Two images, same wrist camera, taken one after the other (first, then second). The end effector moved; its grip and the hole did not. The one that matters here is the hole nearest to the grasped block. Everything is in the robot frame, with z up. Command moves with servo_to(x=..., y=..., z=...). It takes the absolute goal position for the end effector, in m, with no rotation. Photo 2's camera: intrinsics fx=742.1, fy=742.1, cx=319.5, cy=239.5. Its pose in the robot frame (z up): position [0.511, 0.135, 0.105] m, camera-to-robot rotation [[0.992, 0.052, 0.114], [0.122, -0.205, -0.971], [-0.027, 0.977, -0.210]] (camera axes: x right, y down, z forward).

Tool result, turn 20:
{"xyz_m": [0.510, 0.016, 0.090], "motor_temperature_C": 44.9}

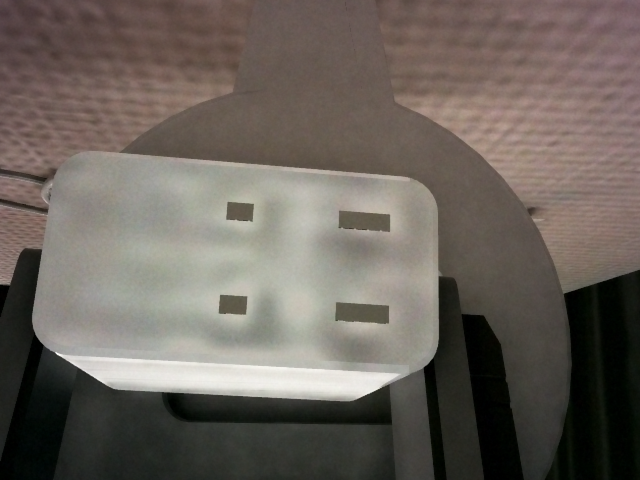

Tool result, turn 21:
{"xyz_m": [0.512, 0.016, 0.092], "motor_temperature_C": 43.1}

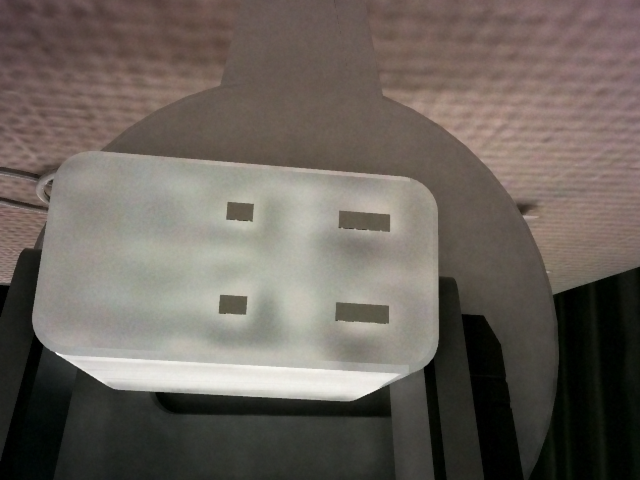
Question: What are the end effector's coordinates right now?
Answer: [0.512, 0.016, 0.092]
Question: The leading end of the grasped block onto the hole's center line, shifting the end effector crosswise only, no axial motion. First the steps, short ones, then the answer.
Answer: Now at [0.512, 0.016, 0.092]
Move by [0.012, 0.000, 0.001]
x: 0.512 + 0.012 = 0.524
y: 0.016 + 0.000 = 0.016
z: 0.092 + 0.001 = 0.093
Answer: servo_to(x=0.524, y=0.016, z=0.093)
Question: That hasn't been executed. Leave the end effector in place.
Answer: servo_to(x=0.512, y=0.016, z=0.092)
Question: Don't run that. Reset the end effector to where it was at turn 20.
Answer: servo_to(x=0.510, y=0.016, z=0.090)
